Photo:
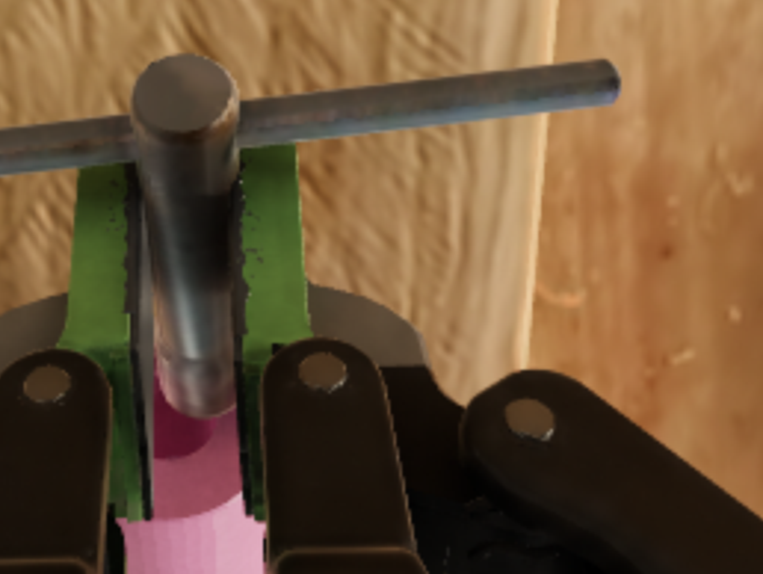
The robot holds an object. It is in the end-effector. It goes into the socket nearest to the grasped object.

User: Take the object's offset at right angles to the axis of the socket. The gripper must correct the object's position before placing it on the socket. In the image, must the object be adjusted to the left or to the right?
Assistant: To the left
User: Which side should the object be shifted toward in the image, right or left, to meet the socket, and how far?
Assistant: Left, 6.1 mm
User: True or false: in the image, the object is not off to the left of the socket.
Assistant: True
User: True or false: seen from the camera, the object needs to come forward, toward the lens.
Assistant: True
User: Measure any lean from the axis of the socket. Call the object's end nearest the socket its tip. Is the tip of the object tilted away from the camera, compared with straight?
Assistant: Yes
